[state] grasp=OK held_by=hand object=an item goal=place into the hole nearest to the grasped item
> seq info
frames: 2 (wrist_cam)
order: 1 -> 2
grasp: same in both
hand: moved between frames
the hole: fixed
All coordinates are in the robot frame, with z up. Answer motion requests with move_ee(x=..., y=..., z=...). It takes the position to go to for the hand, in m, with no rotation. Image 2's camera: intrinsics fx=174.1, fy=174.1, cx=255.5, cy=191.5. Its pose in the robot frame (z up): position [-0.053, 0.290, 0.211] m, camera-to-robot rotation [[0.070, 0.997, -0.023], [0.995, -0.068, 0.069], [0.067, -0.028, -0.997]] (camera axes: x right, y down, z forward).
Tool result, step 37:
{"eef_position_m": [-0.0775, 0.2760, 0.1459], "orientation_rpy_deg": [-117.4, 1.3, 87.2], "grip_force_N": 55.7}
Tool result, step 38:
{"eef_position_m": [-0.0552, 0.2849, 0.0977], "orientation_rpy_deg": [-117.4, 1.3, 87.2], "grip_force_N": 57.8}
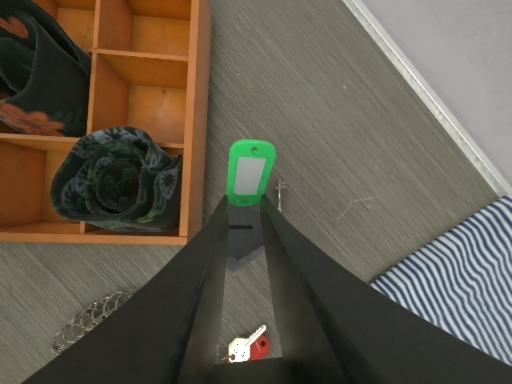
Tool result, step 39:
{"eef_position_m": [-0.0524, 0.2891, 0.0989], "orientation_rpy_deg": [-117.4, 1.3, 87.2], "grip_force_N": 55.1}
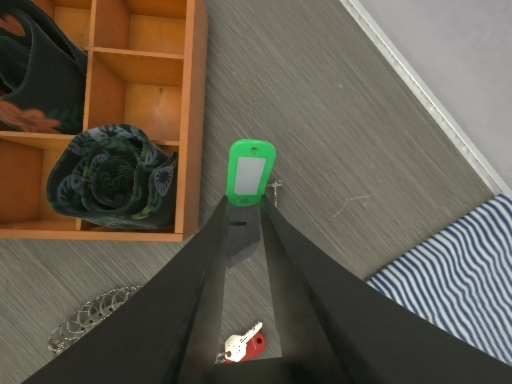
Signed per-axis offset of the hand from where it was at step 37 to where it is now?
[0.0251, 0.0131, -0.0470]

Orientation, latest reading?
[-117.4, 1.3, 87.2]
